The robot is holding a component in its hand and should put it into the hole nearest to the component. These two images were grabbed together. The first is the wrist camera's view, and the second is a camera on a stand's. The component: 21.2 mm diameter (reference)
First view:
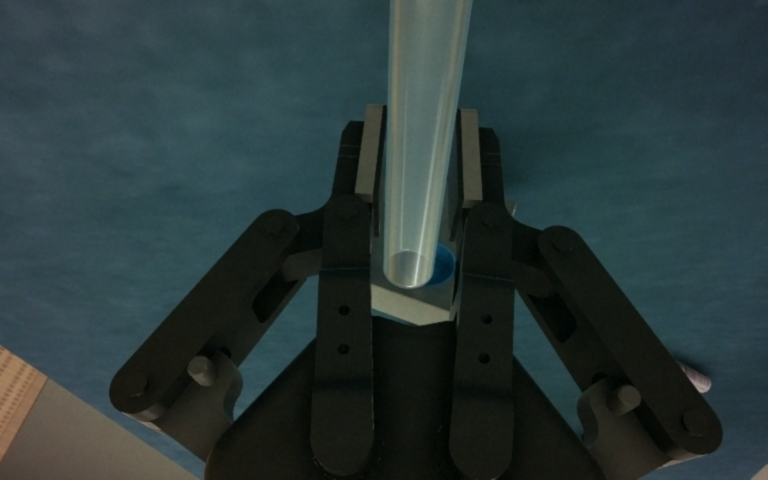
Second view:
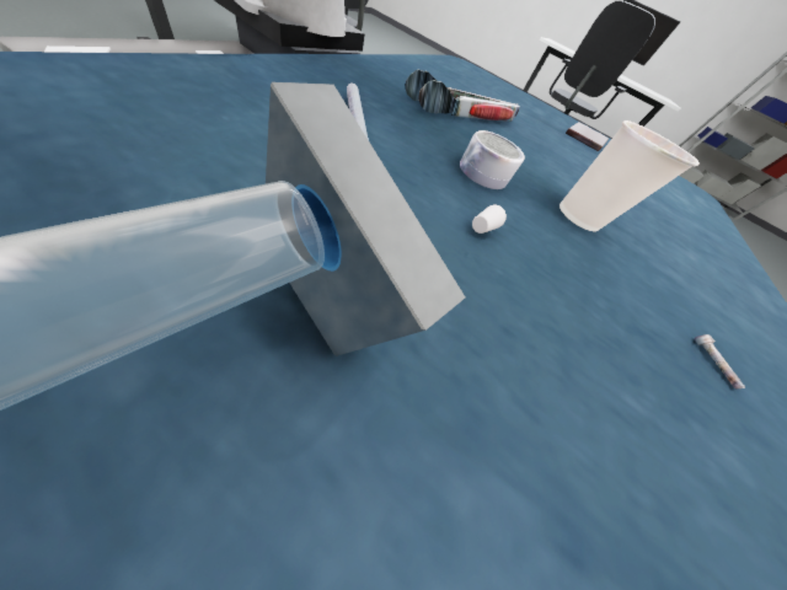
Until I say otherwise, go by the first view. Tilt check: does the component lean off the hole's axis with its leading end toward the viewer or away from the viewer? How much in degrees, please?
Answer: 0°
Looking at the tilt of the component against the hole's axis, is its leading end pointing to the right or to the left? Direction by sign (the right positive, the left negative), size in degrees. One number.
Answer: 0
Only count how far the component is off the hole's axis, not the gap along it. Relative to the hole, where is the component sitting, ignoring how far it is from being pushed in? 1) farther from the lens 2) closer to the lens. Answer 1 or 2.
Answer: 2
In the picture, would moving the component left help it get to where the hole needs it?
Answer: No
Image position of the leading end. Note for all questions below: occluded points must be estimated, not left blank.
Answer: [408, 268]
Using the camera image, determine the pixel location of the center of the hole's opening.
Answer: [427, 262]
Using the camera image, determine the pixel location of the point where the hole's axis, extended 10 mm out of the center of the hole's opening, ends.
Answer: [428, 248]
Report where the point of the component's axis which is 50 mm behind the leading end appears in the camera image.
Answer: [415, 179]
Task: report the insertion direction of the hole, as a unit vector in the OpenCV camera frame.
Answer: [-0.02, 0.66, 0.75]
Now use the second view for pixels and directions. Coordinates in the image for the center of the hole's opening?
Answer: [315, 231]
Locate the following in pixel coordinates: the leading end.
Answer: [299, 228]
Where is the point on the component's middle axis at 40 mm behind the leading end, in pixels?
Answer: [53, 308]
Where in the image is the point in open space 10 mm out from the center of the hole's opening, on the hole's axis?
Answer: [284, 241]
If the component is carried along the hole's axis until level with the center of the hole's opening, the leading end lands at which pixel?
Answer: [334, 217]
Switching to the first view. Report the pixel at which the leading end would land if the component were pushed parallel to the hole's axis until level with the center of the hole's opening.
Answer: [407, 283]
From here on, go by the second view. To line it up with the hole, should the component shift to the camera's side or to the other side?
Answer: the other side
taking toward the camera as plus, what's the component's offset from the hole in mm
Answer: +14.7 mm
